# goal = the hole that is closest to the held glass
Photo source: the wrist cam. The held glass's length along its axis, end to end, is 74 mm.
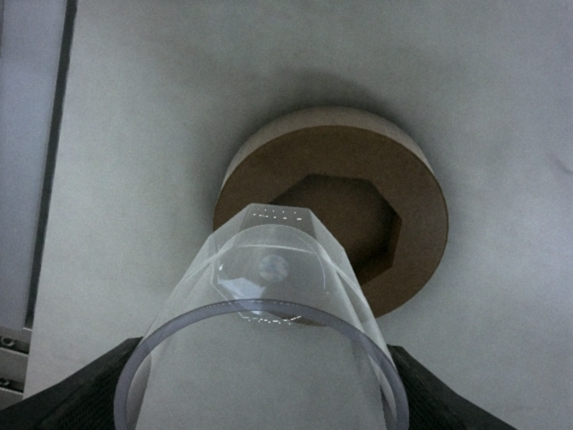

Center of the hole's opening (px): (329, 237)
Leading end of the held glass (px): (274, 266)
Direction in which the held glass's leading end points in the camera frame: [0.02, -0.39, 0.92]
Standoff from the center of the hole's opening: 11.9 mm
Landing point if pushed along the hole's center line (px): (276, 247)
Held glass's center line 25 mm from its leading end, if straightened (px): (269, 313)
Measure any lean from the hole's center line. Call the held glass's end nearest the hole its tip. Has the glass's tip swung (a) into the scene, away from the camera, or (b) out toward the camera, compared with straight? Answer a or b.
a
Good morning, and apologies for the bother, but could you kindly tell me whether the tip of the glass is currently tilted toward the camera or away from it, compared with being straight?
Away
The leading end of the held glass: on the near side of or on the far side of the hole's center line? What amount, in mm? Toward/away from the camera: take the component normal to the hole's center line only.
4.8 mm to the far side
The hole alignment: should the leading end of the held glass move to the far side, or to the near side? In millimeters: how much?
4.8 mm to the near side
